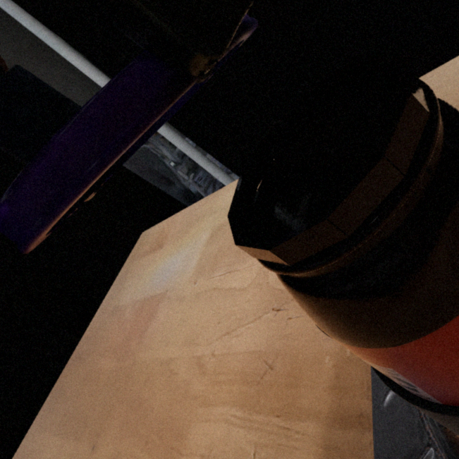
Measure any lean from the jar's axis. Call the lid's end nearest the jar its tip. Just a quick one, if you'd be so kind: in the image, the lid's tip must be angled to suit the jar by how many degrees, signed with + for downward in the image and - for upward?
-5.0°

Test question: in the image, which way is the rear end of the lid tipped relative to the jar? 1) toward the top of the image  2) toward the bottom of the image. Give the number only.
1

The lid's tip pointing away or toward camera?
toward

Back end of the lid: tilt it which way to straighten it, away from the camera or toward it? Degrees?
Toward the camera, 8.3°

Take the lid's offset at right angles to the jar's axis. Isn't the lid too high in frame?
No

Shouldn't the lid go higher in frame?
Yes

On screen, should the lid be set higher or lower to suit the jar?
higher
